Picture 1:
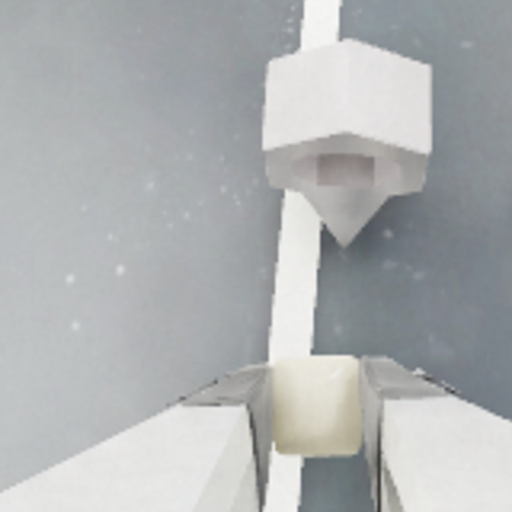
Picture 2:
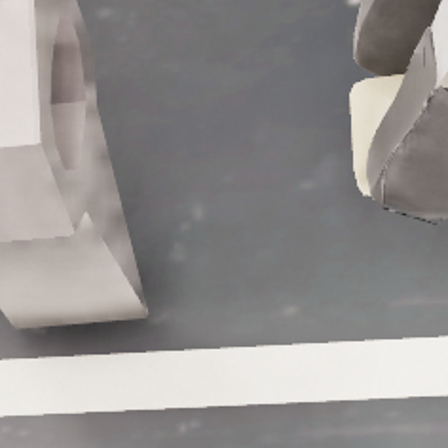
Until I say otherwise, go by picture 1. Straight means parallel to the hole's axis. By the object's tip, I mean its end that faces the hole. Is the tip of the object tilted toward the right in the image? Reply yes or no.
no

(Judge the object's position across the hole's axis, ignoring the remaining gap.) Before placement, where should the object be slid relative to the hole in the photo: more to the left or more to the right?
It should be slid more to the right.

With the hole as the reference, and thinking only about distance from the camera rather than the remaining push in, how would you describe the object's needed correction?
Closer to the camera
